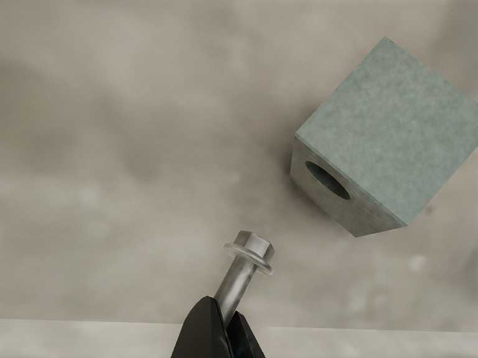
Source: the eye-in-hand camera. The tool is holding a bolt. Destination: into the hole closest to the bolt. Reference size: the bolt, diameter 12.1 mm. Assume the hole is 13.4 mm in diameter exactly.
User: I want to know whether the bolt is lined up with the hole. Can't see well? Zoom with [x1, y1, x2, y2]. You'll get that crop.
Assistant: [160, 88, 430, 358]
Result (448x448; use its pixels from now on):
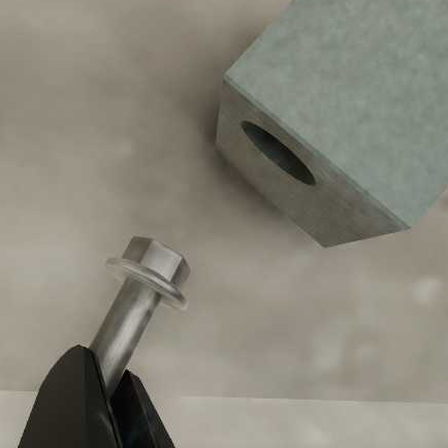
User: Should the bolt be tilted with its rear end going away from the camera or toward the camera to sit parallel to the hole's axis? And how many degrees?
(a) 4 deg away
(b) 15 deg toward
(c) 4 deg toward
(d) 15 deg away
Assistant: d
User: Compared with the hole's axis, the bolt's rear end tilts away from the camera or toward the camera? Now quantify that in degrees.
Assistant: Toward, 15 deg
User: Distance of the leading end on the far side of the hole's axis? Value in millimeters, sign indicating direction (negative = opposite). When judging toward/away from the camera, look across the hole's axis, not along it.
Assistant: -3.6
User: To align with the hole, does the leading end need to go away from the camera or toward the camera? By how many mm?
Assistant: Away, 3.6 mm
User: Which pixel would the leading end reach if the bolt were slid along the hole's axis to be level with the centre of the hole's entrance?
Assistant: [267, 136]
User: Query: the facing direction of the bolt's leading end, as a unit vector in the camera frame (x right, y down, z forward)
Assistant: [0.48, -0.81, 0.34]
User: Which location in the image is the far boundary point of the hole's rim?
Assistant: [270, 160]
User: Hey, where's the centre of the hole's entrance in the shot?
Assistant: [277, 153]
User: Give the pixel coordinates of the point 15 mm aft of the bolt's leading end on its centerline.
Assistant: [107, 353]
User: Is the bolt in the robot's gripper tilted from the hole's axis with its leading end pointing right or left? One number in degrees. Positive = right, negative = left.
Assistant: -13
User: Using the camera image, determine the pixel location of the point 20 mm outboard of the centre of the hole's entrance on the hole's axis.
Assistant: [181, 259]
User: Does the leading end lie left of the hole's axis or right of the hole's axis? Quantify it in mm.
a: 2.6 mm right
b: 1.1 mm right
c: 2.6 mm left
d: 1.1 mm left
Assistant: c
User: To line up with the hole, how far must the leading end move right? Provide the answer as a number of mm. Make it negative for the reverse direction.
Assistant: 2.6
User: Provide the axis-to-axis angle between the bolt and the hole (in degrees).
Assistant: 20 deg
